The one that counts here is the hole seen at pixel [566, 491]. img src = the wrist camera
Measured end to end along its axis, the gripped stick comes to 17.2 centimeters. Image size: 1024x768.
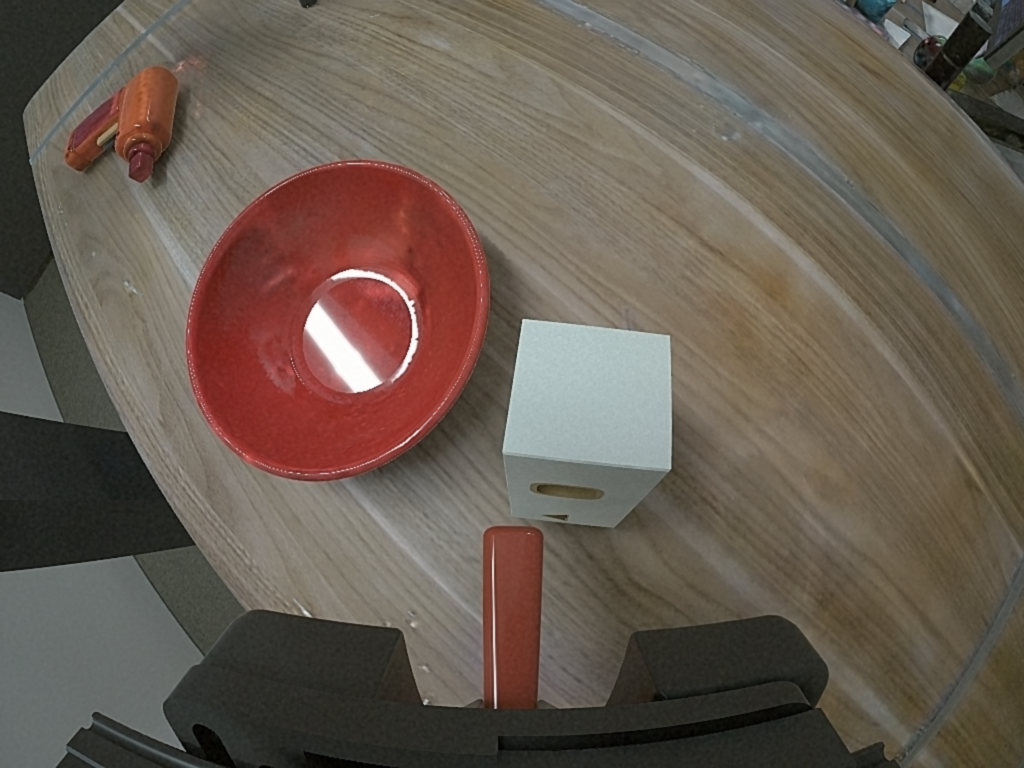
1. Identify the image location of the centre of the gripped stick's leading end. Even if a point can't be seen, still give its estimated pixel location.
(513, 526)
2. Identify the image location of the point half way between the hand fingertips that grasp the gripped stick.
(507, 709)
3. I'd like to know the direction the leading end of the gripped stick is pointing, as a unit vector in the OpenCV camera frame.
[0.02, -0.87, 0.49]
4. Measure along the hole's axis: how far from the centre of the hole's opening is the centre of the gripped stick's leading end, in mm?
14.8 mm
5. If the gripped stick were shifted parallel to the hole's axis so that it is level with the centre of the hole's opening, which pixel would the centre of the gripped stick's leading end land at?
(519, 484)
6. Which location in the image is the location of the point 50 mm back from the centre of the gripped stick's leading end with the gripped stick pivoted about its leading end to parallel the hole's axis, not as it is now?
(492, 673)
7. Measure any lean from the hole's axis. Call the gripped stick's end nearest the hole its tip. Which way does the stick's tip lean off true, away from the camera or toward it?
Away
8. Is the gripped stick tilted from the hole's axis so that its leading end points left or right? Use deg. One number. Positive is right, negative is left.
-7
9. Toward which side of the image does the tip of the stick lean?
Left
